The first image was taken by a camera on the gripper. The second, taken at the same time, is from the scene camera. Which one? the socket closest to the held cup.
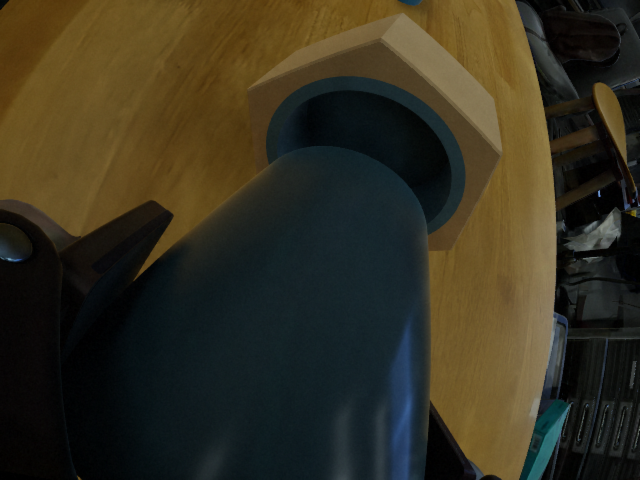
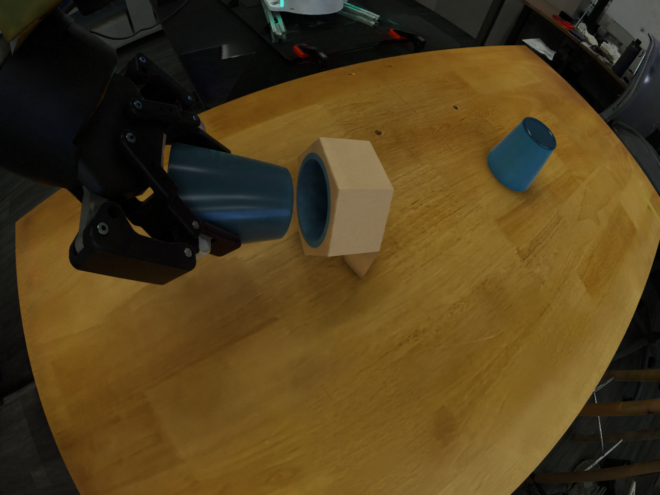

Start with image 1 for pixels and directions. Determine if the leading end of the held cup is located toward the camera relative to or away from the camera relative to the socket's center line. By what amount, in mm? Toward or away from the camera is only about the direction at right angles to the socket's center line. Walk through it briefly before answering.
Image 1: leading end at (338, 222), socket at (359, 174)
Image 2: leading end at (281, 202), socket at (310, 200)
Let g be the gap along the axis, d the offset away from image 1's camera, and s the offset to the right in image 1
s ≈ 0.0 mm
In image 1 it looks 16.3 mm out along the axis: 0.66 g + 0.75 d = 16.3
In image 2 it looks 22.0 mm out along the axis: 0.94 g + 0.19 d - 0.3 s = 22.0
Solving: g = 23.1 mm, d = 1.4 mm
So: away, 1.4 mm
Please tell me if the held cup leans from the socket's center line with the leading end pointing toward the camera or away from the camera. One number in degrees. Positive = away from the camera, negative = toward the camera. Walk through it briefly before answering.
Leading end at (338, 222)
50 mm back along its center line: (272, 366)
If it were straight, that would be at (271, 372)
The difference has a component of 4.4 px toward the camera
At about 0.85 px/mm, that's 4.4 / 0.85 = 5.2 mm
Its rear end leans asin(5.2 / 50) = 6° that way, so its leading end points away from the camera
So: 6
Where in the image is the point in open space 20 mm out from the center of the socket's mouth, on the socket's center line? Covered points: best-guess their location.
(342, 212)
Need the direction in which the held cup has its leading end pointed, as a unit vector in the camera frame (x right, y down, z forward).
[0.33, -0.67, 0.66]
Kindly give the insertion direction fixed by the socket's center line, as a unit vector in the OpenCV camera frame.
[0.35, -0.74, 0.58]
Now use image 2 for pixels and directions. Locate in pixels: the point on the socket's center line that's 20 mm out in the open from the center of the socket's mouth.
(286, 201)
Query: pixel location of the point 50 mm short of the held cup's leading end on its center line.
(215, 199)
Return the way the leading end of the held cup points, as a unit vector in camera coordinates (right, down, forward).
[0.89, 0.00, 0.46]
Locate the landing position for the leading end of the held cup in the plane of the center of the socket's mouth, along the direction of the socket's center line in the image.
(310, 201)
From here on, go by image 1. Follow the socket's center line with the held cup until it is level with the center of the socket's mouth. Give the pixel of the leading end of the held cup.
(358, 176)
